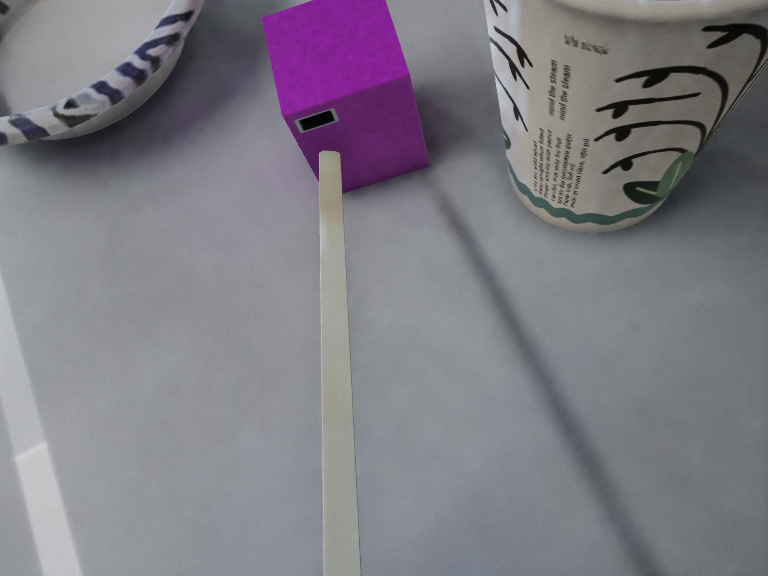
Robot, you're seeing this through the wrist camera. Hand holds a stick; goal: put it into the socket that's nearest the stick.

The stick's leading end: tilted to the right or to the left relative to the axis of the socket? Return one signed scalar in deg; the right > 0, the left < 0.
7
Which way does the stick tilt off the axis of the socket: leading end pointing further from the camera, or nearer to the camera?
further
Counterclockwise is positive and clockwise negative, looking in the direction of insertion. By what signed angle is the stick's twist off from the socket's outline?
-19°
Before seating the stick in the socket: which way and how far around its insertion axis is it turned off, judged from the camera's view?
clockwise 19°
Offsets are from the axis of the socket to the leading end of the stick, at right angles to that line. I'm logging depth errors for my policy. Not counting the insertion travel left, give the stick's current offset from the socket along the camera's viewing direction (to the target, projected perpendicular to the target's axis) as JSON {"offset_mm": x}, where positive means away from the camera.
{"offset_mm": 1.2}
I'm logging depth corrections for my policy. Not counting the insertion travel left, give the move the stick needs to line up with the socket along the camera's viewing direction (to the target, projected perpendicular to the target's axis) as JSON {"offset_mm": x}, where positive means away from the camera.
{"offset_mm": -1.2}
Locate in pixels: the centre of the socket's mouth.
(316, 120)
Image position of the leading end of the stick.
(329, 152)
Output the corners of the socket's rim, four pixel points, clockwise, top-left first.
(298, 120), (330, 110), (335, 120), (303, 131)
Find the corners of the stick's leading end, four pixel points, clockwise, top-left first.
(319, 150), (340, 150), (339, 154), (319, 153)
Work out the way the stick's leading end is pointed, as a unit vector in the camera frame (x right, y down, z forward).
[-0.08, -0.75, 0.66]
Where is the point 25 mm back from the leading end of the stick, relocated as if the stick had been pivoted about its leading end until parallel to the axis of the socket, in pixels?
(345, 219)
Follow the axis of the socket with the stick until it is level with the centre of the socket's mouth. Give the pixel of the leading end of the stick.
(322, 121)
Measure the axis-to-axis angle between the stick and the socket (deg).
19
